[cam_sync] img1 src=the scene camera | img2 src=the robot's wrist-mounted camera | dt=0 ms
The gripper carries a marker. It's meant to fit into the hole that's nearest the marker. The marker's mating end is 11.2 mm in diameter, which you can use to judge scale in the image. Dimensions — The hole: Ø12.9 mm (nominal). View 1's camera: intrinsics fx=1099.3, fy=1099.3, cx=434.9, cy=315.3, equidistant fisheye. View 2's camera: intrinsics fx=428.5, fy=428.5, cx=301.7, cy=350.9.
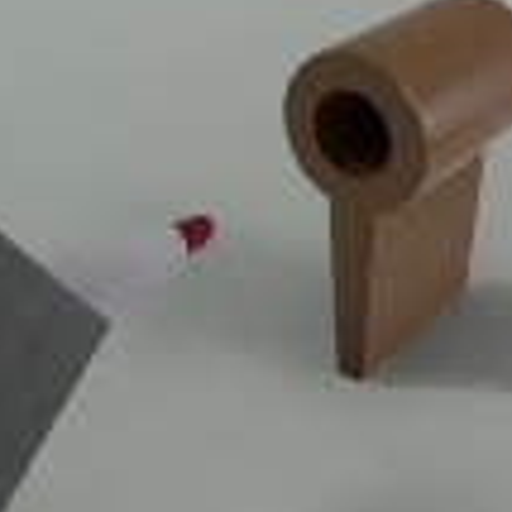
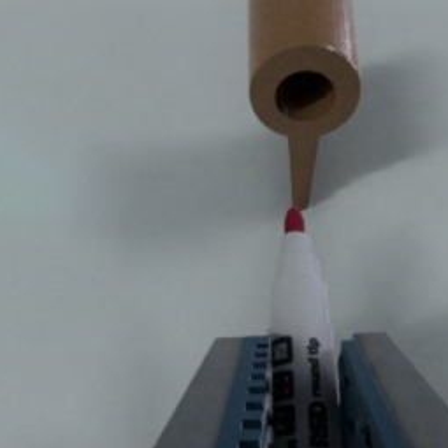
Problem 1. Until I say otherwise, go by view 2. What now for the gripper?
Swing the marker's rear end 3° further from the camera, pivoting on its leading end. Shift the marker 4 mm to the right and 3 mm nearer to the camera. Then guide it straight in.
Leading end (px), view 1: (211, 222)
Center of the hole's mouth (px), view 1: (351, 135)
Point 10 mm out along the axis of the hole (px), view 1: (305, 163)
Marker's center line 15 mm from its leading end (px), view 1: (123, 272)
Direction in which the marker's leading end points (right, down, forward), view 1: [0.52, -0.43, 0.73]
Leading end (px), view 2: (293, 207)
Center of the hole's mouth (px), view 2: (305, 97)
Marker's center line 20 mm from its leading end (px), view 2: (297, 297)
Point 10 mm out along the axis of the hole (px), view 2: (307, 137)
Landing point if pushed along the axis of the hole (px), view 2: (289, 109)
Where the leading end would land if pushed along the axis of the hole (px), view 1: (331, 148)

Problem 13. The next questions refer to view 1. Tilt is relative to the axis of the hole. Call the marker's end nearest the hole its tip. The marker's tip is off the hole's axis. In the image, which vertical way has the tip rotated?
Down

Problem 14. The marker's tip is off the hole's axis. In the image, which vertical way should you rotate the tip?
Up
